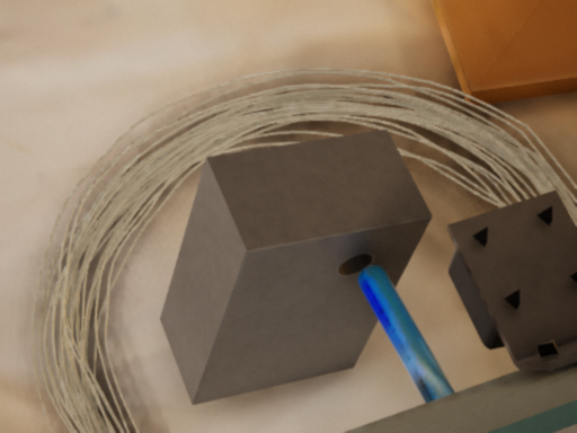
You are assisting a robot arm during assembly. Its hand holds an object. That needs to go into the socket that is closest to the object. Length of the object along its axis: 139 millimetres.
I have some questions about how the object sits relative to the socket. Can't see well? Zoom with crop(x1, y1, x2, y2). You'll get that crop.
crop(290, 230, 450, 390)
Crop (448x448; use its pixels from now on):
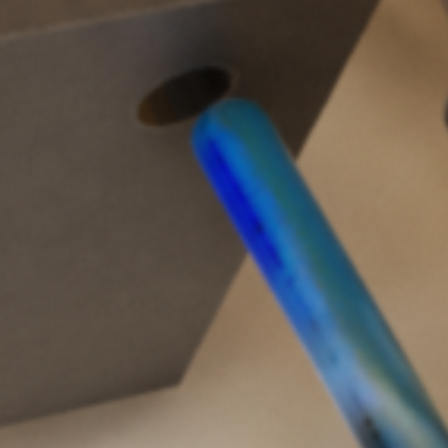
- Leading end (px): [220, 115]
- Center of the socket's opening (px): [184, 96]
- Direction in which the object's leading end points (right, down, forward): [-0.37, -0.69, 0.62]
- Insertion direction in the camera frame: [-0.36, -0.79, 0.50]
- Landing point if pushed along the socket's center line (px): [208, 90]
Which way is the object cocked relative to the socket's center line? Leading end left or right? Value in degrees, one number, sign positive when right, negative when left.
-2.9
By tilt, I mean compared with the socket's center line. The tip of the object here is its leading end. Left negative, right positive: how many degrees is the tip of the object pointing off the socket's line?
-2.9°
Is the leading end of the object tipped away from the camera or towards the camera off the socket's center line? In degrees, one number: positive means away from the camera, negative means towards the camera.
8.0
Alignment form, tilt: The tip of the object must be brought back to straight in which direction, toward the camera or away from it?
The tip must be brought back 8.0° toward the camera.
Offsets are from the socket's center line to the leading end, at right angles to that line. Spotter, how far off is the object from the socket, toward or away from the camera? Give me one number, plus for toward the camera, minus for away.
-1.2 mm
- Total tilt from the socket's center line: 8.5°
